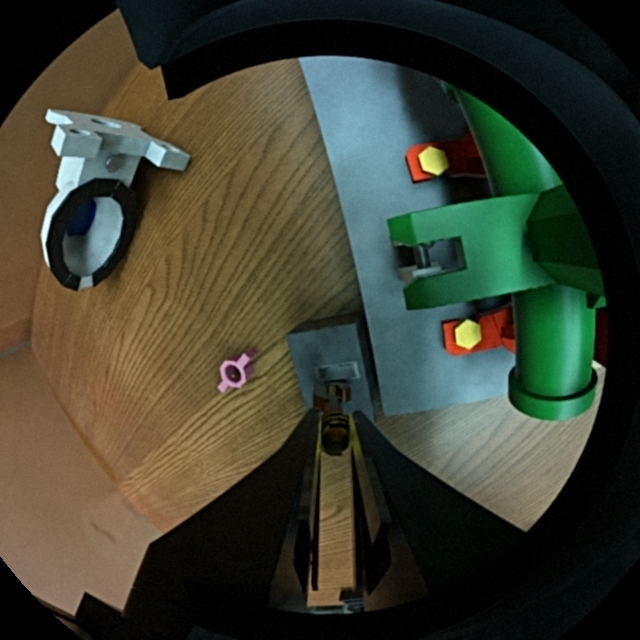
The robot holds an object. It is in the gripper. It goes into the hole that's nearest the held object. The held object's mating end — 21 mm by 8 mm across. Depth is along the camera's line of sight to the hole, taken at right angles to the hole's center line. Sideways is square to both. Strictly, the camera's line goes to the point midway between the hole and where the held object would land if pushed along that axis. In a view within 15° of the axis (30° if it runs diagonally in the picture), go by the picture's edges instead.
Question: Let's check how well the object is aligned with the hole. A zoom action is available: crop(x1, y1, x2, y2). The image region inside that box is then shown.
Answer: crop(230, 330, 400, 500)
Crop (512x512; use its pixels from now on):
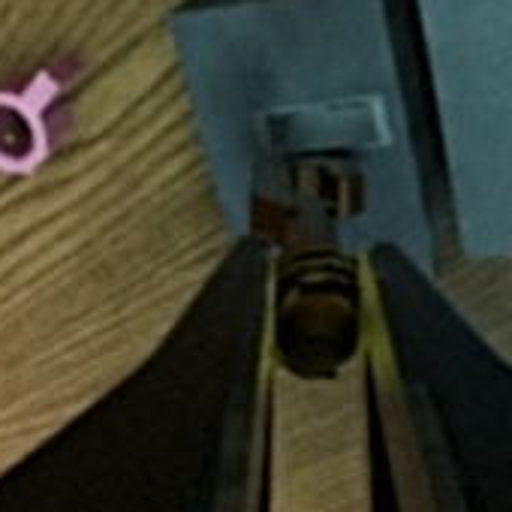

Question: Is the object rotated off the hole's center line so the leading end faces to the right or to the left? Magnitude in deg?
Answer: Left, 7.0 degrees

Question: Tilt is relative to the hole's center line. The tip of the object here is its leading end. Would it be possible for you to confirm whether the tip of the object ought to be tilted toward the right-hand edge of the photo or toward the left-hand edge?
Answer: It ought to be tilted toward the right-hand edge.

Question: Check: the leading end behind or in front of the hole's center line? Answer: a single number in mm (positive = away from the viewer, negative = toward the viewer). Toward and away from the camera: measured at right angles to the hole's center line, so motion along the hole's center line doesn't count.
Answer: 9.8

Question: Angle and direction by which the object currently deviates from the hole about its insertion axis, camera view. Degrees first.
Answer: 11.5° clockwise

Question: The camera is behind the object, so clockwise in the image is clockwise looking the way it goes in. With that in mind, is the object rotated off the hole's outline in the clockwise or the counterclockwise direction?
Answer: It's rotated off in the clockwise direction.

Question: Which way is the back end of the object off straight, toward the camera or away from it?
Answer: Toward the camera, by 15.6°.

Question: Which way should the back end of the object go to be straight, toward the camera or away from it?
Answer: Away from the camera, by 15.6°.

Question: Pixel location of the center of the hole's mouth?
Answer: x=321, y=128

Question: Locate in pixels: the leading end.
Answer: x=307, y=176

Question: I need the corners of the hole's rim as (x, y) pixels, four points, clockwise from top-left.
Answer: x=263, y=115, x=371, y=100, x=380, y=141, x=274, y=155

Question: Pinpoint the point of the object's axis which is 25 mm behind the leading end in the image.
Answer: x=310, y=215

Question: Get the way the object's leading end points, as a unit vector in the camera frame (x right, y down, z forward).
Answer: [0.03, -0.03, 1.00]

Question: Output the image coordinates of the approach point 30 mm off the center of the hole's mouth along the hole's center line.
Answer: x=288, y=201

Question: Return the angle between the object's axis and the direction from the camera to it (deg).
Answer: 15.9 degrees

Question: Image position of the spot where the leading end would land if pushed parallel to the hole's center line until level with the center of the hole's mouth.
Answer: x=310, y=170
